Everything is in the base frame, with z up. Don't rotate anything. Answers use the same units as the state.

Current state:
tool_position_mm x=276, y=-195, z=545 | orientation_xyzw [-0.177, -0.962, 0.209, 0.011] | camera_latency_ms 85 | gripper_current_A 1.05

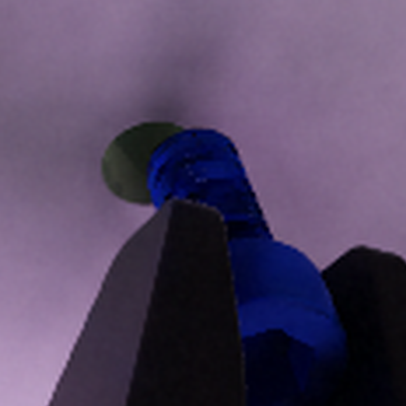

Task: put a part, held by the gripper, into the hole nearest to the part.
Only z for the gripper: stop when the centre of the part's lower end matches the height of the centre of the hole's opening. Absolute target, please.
x=276, y=-195, z=540
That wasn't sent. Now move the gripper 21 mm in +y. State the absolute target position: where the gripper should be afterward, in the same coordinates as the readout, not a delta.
x=276, y=-174, z=545
